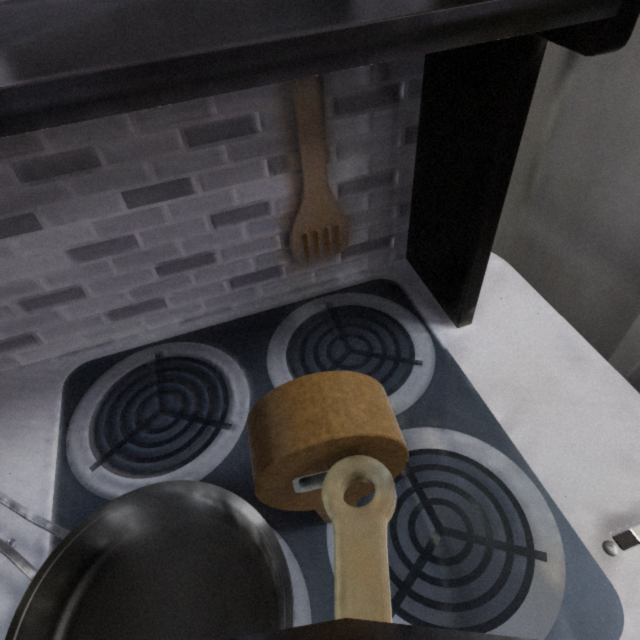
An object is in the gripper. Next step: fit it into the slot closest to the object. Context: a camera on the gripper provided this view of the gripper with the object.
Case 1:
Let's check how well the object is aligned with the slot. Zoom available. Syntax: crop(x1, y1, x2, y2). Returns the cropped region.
crop(220, 290, 530, 600)
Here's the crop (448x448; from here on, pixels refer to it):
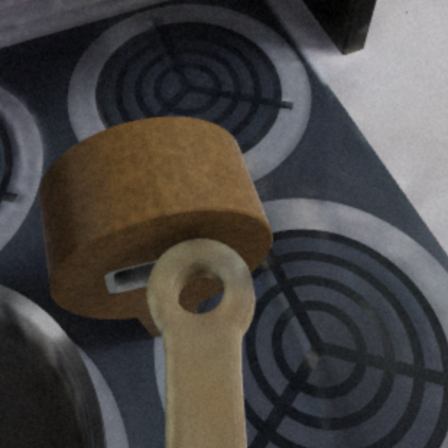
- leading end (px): [199, 244]
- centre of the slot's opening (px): [164, 270]
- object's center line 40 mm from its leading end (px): [204, 407]
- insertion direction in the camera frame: [-0.22, -0.71, 0.67]
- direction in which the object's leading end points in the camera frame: [0.03, -0.72, 0.69]
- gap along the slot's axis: 4 mm
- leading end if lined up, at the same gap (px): [168, 284]
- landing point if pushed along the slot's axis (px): [195, 230]
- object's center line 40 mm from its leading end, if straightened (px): [247, 402]

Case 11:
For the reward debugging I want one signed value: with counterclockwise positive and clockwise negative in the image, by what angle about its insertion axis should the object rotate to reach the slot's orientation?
-6.8°

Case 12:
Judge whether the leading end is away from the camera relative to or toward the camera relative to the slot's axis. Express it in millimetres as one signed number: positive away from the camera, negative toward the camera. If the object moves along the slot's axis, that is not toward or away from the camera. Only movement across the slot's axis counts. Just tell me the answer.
-20

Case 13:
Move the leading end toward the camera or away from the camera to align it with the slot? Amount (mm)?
away, 20 mm

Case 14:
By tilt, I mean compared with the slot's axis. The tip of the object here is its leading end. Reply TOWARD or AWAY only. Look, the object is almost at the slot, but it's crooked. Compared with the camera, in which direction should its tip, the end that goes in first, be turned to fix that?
TOWARD

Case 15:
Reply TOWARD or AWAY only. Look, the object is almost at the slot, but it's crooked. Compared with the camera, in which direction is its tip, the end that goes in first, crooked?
AWAY

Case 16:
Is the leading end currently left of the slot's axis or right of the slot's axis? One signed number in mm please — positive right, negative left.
12

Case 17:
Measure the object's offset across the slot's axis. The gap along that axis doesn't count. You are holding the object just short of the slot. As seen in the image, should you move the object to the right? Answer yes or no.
No
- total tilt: 14.4°
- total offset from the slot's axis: 23 mm
